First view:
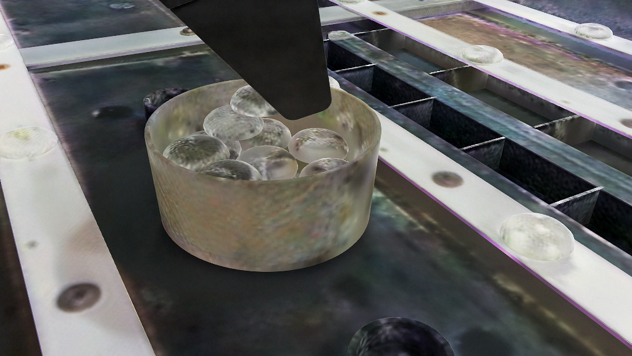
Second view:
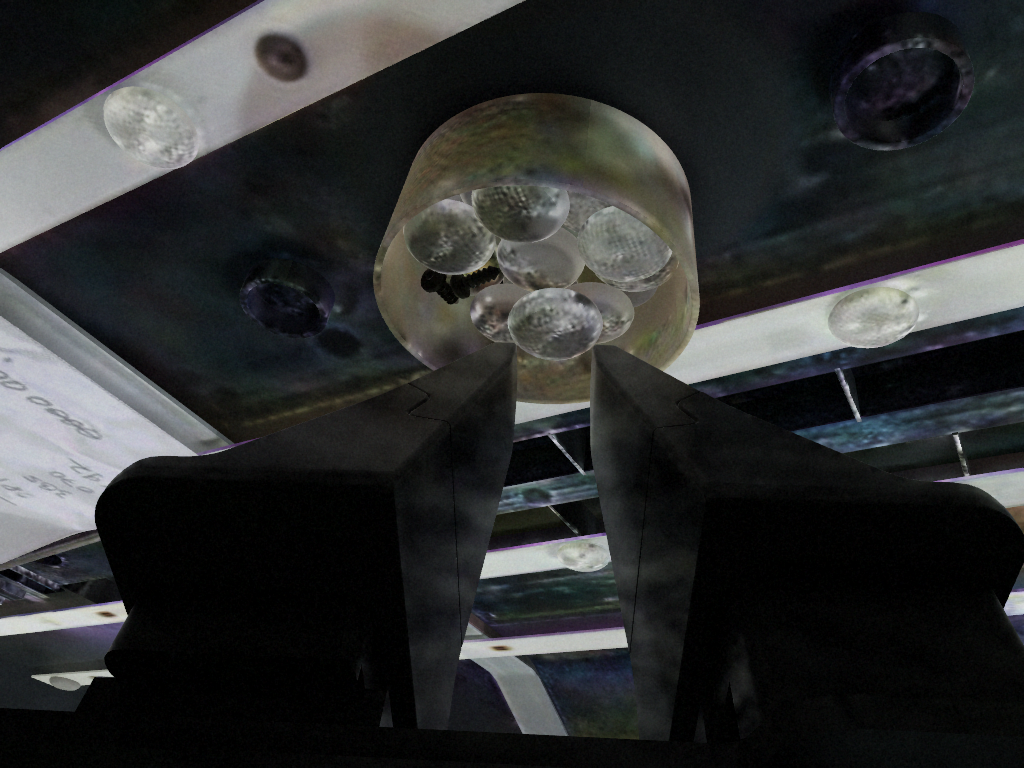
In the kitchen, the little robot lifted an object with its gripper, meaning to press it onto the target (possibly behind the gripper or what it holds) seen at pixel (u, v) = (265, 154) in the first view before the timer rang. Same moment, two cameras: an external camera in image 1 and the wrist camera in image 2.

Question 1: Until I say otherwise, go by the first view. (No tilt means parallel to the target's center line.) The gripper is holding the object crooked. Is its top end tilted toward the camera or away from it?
away
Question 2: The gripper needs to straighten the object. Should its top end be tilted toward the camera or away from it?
toward
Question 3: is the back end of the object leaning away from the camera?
yes
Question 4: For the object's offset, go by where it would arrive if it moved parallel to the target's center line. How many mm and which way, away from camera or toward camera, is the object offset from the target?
3.9 mm away from the camera.
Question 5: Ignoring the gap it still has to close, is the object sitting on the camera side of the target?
No
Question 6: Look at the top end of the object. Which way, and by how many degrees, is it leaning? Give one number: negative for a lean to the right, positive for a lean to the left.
+2°
